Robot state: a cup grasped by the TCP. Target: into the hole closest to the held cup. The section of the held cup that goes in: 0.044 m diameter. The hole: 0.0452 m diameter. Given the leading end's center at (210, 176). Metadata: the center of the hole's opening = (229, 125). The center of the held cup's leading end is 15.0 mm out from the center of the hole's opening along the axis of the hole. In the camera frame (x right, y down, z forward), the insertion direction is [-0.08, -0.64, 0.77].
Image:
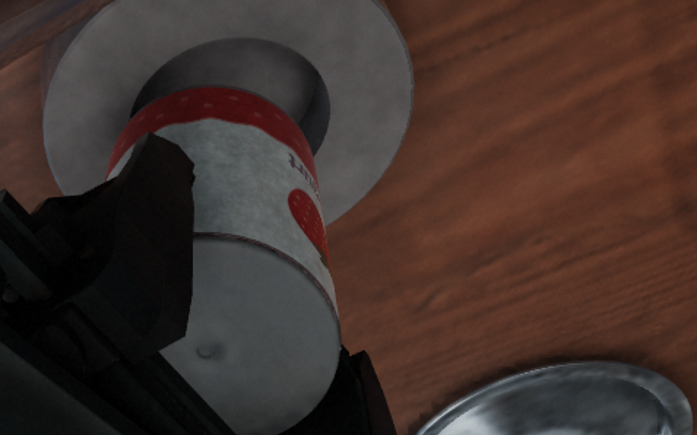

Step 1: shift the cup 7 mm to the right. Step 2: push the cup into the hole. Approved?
No. Tilt the cup's back end 7° to the right and 12° away from the viewer, pivoting on its leading end. Then make that move, and slide it straight in.
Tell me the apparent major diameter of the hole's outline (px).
205
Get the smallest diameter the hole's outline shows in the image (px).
161
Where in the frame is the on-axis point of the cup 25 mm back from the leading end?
(209, 238)
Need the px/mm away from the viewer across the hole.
3.6
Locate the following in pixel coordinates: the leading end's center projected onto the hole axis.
(241, 166)
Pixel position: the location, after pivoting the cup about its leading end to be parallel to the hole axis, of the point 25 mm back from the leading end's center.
(230, 254)
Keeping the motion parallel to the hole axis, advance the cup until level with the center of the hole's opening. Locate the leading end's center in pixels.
(200, 134)
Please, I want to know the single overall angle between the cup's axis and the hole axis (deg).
14
